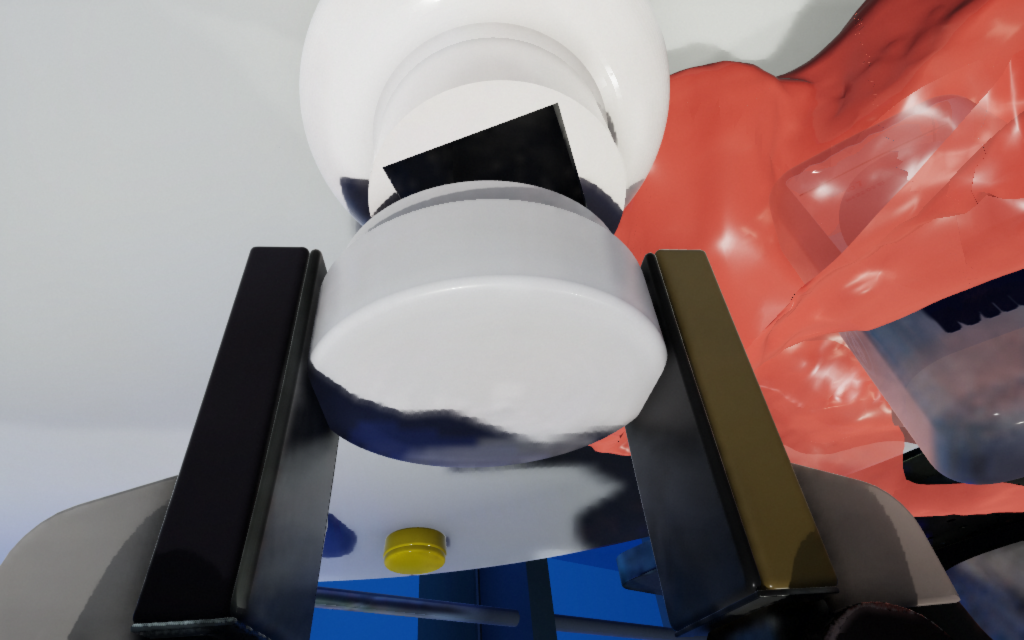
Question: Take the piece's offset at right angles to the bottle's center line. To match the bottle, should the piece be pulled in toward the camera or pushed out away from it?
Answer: Pulled in
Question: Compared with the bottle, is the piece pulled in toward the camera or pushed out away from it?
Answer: Pushed out
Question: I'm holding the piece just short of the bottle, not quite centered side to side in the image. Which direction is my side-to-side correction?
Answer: Rightward.
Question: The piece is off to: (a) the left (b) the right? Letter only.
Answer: a
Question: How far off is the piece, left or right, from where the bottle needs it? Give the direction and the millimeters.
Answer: 2.9 mm left
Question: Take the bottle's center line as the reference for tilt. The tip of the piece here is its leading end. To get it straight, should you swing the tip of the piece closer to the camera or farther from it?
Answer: farther
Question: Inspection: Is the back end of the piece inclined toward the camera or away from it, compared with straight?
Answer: The back end is inclined 7° away from the camera.
